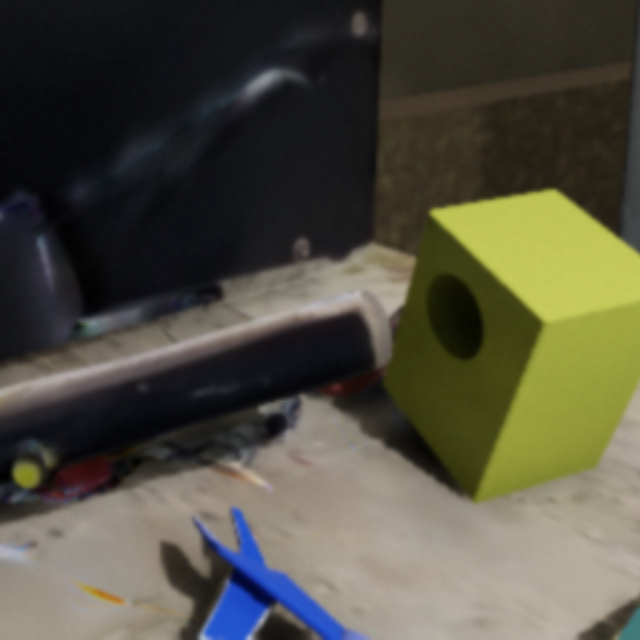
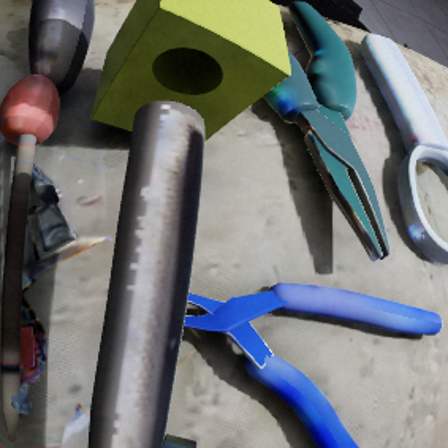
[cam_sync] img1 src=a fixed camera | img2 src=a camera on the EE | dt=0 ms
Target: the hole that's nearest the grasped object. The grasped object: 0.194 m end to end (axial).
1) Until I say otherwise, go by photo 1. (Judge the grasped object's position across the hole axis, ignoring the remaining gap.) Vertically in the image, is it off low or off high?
High
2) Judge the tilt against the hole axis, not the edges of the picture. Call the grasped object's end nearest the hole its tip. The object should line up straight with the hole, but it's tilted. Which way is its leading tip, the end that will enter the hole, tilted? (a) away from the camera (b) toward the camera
b
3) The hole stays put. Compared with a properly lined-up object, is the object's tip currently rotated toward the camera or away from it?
The tip is rotated 2° toward the camera.
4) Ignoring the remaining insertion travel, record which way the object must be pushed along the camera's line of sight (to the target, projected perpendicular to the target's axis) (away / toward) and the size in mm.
Toward, 3.3 mm
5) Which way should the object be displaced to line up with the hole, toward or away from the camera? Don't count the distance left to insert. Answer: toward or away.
toward
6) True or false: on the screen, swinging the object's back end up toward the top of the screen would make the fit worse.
False
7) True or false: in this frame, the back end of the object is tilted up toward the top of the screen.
False
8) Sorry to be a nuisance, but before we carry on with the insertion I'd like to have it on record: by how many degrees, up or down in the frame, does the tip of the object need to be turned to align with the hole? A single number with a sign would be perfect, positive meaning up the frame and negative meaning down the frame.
-4°
